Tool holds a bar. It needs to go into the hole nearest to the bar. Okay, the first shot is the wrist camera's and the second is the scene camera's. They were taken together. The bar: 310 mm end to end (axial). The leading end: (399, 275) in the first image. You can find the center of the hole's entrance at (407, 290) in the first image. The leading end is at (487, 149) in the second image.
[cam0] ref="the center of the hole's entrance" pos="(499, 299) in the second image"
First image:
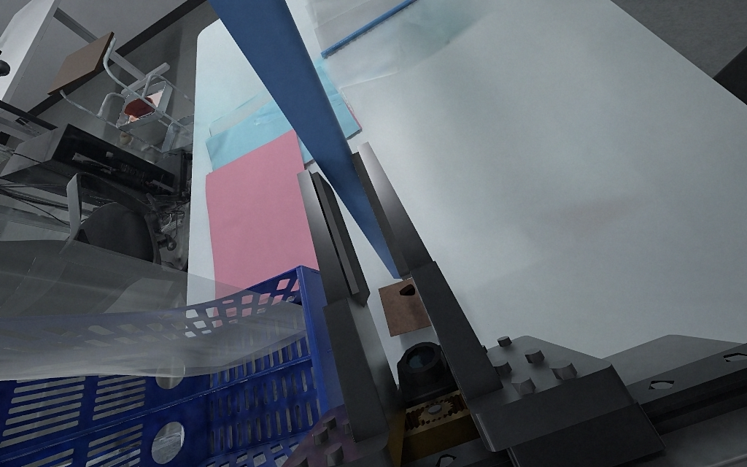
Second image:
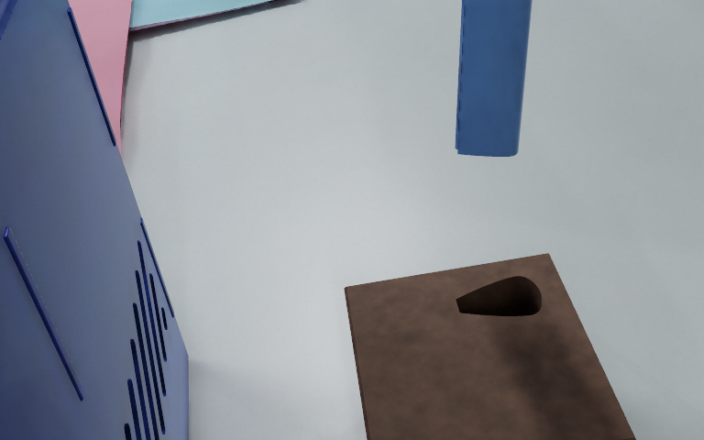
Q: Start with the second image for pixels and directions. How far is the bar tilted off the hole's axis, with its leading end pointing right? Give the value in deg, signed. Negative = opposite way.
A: -5

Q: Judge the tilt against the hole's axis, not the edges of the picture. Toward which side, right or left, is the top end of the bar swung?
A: right

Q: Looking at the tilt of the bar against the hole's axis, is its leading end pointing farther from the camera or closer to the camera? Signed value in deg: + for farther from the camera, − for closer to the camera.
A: -4

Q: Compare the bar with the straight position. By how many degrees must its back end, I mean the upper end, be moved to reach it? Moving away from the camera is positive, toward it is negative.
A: -4°

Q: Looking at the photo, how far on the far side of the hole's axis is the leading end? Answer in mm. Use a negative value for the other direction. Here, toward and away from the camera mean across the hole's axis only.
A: 12.8

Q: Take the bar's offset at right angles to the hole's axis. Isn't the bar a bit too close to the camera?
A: No
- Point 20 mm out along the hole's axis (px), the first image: (403, 289)
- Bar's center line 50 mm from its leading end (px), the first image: (391, 262)
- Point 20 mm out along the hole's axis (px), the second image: (496, 224)
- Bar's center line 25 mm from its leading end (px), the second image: (495, 32)
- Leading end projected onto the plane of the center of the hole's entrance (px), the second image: (491, 260)
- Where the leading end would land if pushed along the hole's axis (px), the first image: (404, 279)
